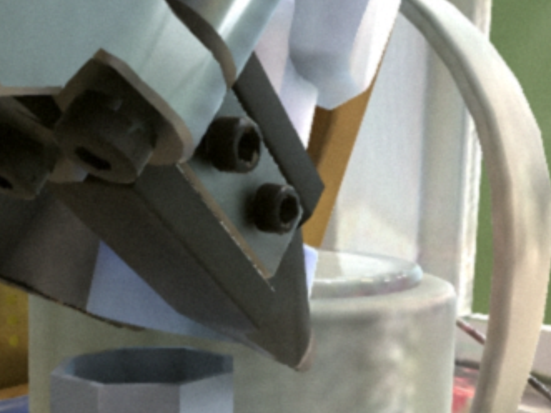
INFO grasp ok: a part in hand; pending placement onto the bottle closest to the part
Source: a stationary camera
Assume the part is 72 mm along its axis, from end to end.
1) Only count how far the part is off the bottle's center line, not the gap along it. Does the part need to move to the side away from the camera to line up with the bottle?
No
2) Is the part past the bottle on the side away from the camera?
Yes
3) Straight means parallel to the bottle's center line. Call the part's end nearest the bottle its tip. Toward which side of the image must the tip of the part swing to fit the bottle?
Right
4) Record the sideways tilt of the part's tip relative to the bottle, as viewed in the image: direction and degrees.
Left, 11°
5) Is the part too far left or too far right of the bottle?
right
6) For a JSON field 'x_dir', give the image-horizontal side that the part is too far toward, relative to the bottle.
right
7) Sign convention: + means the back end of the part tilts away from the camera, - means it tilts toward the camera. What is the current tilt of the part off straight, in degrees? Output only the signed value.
+6
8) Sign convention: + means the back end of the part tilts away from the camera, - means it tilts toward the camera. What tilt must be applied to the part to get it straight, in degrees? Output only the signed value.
-6
